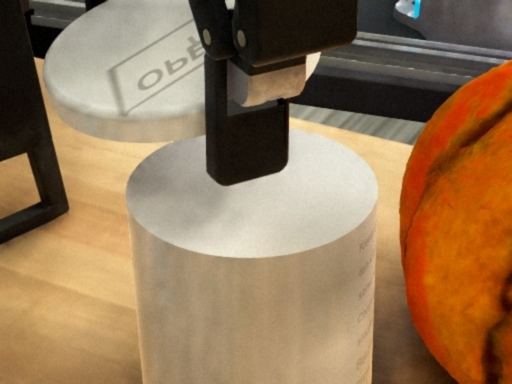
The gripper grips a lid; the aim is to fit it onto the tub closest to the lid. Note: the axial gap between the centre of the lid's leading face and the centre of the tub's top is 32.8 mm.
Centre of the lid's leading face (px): (184, 64)
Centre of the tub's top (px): (251, 185)
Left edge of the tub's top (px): (123, 191)
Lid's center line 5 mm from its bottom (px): (180, 49)
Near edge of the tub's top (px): (257, 258)
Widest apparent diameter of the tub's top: 253 px
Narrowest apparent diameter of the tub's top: 132 px
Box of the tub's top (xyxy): [125, 124, 378, 258]
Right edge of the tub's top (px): (378, 180)
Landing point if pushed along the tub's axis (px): (189, 163)
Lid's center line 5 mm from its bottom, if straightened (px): (183, 48)
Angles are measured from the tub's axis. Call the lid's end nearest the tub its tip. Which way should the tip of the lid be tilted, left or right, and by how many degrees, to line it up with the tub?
Left, 8 degrees
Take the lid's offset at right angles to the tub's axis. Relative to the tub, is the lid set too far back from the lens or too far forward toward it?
Too far back from the lens, 14.3 mm.
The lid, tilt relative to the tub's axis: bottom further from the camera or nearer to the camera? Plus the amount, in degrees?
4 deg further
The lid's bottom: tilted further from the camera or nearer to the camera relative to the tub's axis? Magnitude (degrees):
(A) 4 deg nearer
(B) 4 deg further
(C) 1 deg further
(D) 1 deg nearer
B
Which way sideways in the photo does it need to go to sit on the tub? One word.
right
